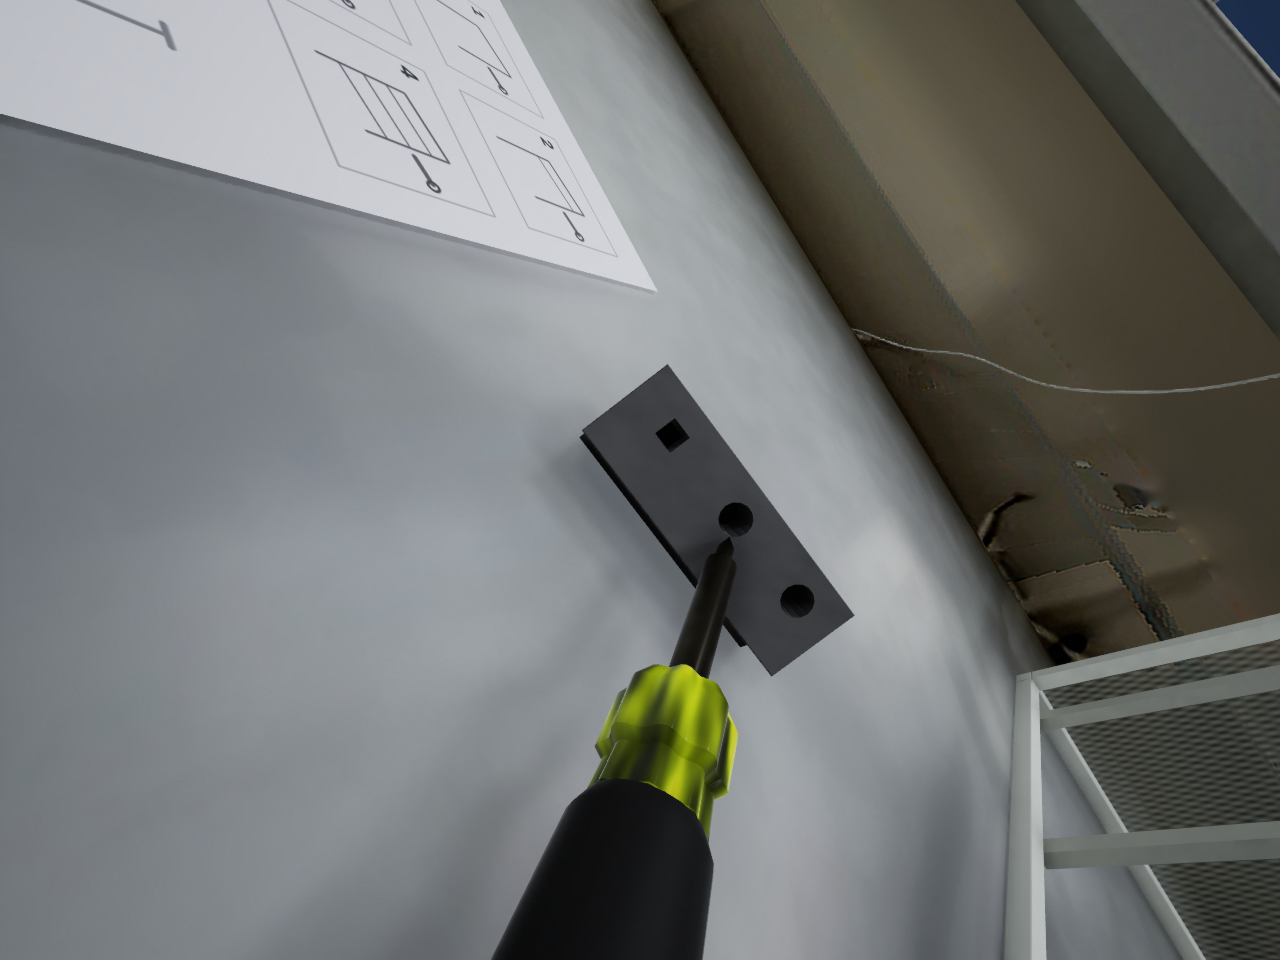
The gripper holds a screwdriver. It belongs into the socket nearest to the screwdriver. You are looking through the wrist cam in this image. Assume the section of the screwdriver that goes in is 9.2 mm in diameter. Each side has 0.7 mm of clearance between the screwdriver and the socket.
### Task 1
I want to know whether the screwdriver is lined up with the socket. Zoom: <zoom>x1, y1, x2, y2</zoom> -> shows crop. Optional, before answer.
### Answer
<zoom>670, 480, 810, 620</zoom>
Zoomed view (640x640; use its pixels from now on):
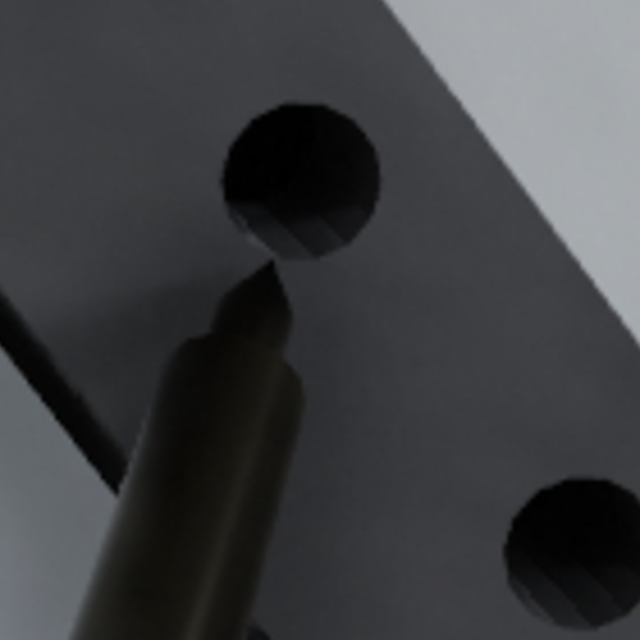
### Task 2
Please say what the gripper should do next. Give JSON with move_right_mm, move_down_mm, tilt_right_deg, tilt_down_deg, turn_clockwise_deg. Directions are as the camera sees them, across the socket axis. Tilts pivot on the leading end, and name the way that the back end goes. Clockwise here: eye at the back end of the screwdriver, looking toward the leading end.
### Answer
{"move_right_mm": 1.9, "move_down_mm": -5.1, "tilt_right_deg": 19, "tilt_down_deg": -23, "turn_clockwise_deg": 0}
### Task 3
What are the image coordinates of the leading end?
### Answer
(272, 258)
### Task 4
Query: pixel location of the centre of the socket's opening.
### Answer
(301, 181)
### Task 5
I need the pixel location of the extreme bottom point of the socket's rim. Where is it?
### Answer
(300, 261)
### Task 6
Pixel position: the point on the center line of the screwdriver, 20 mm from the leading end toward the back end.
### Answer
(216, 443)
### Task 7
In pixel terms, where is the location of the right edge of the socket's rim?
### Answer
(381, 181)
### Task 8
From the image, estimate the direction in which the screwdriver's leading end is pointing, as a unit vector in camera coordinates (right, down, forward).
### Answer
[0.30, -0.47, 0.83]
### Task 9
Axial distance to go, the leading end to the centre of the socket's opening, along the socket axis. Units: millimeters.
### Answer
Can't tell exactly when looking along the axis: about 0 to 3 mm. A look from the side would settle it.
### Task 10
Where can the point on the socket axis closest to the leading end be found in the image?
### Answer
(302, 182)
